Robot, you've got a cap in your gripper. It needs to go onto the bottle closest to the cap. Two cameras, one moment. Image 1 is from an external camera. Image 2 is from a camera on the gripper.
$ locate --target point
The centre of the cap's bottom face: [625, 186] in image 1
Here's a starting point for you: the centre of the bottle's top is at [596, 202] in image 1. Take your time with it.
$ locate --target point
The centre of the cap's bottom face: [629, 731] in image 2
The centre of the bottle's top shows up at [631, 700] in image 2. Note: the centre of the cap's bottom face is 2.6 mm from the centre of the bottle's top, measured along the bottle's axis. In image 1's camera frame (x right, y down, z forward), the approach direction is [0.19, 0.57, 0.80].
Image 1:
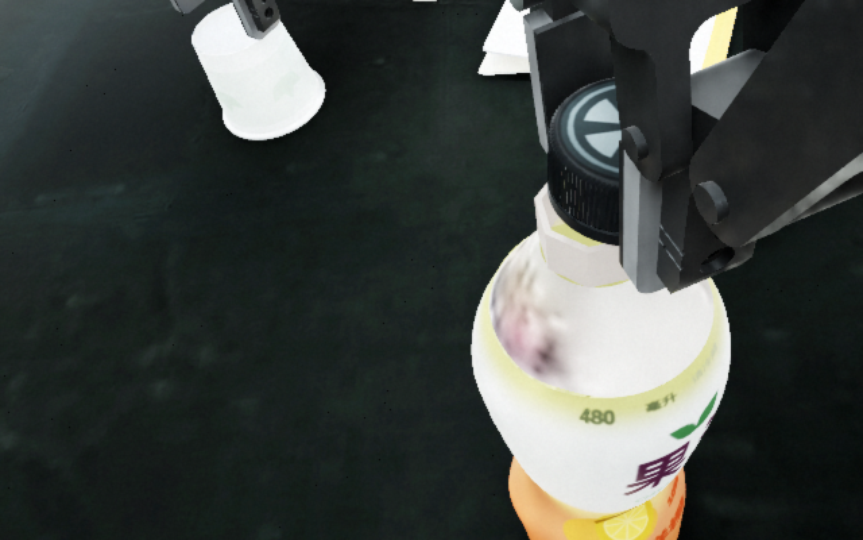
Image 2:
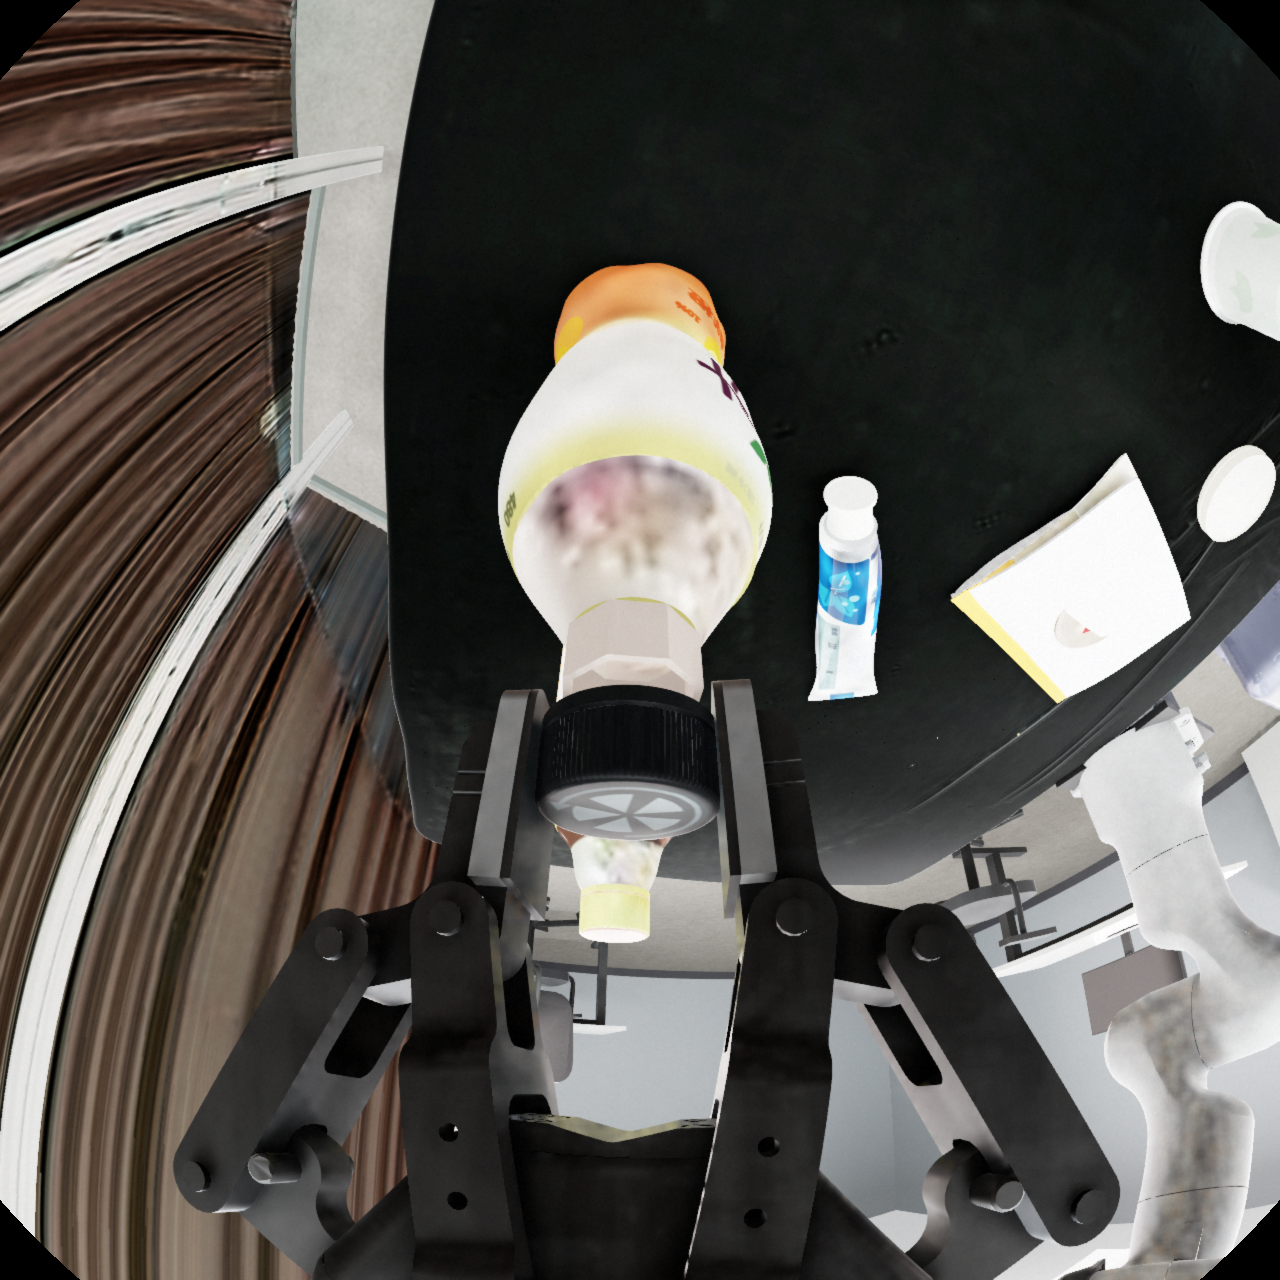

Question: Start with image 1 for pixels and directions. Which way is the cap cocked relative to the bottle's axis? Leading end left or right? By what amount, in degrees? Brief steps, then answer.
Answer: Leading end at [625, 186]
10 mm back along its center line: [630, 150]
If it were straight, that would be at [627, 152]
The difference has a component of 3.5 px right
At about 5.39 px/mm, that's 3.5 / 5.39 = 0.6 mm
Its back end leans asin(0.6 / 10) = 3° that way, so its leading end points left
So: Left, 3 degrees

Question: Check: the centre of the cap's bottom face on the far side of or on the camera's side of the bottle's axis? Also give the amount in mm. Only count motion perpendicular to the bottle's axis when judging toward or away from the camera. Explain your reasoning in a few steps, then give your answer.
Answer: Image 1: leading end at [625, 186], bottle at [596, 202]
Image 2: leading end at [629, 731], bottle at [631, 700]
Let g be the gap along the axis, d the offset away from image 1's camera, and s the offset to the right in image 1
s ≈ 5.7 mm
In image 1 it looks 3.1 mm out along the axis: 0.64 g + 0.76 d - 0.02 s = 3.1
In image 2 it looks -0.2 mm across the axis (right is positive): 0.93 d - 0.37 s = -0.2
Solving: g = 2.6 mm, d = 2.1 mm
So: Far side, 2.1 mm

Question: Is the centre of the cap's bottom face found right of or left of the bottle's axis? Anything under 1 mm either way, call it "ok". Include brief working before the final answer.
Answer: Leading end at [625, 186], bottle at [596, 202]
Gap along the axis ≈ 2.6 mm
Pushed straight on, it lands at [625, 194]
Its miss has a component of 28.5 px right
Scale that way ≈ 4.98 px/mm
Offset = 28.5 / 4.98 = 5.7 mm
So: Right

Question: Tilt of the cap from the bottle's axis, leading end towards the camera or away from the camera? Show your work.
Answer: Leading end at [625, 186]
10 mm back along its center line: [630, 150]
If it were straight, that would be at [627, 152]
The difference has a component of 1.3 px away from the camera
At about 3.78 px/mm, that's 1.3 / 3.78 = 0.3 mm
Its back end leans asin(0.3 / 10) = 2° that way, so its leading end points towards the camera
So: Towards
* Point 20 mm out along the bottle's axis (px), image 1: [596, 132]
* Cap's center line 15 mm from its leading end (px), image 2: [627, 808]
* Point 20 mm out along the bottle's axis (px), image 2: [628, 803]
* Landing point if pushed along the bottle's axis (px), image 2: [629, 719]
